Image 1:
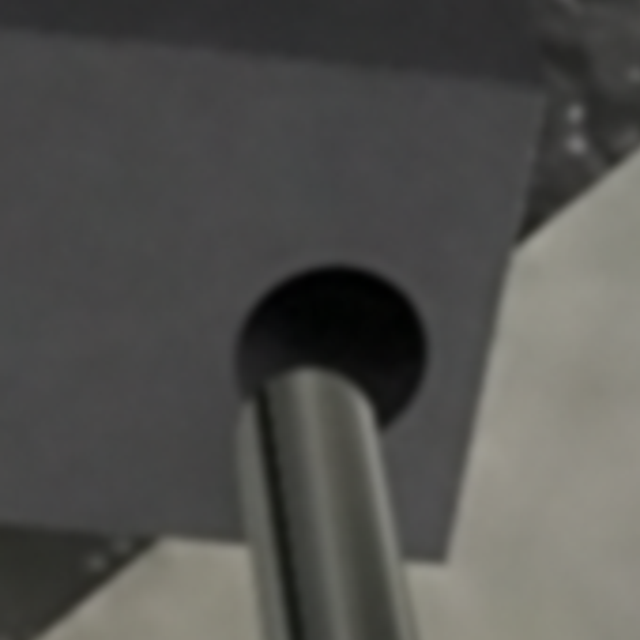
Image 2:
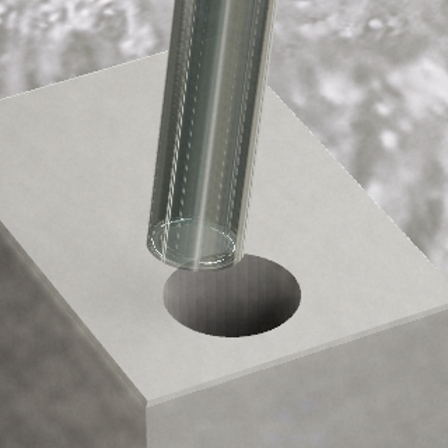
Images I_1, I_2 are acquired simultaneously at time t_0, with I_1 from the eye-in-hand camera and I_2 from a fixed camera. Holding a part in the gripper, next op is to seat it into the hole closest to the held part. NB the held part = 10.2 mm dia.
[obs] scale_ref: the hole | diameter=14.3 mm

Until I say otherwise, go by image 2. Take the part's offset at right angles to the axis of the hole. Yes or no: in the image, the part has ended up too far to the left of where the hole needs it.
Yes
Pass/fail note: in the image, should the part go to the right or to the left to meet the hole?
To the right
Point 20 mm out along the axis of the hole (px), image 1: (349, 489)
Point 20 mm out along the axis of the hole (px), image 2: (231, 137)
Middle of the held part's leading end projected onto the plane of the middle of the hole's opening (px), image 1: (300, 398)
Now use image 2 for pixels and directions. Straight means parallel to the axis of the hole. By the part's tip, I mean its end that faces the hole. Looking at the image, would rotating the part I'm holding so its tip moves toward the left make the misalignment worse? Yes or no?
Yes
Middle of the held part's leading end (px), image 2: (195, 245)
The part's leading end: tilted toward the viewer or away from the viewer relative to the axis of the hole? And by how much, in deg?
5° toward
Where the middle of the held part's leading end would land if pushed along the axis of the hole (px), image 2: (195, 294)
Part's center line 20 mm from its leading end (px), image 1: (321, 536)
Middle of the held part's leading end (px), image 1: (305, 439)
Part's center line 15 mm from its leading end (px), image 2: (210, 119)
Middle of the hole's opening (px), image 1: (330, 358)
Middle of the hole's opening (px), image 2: (231, 294)
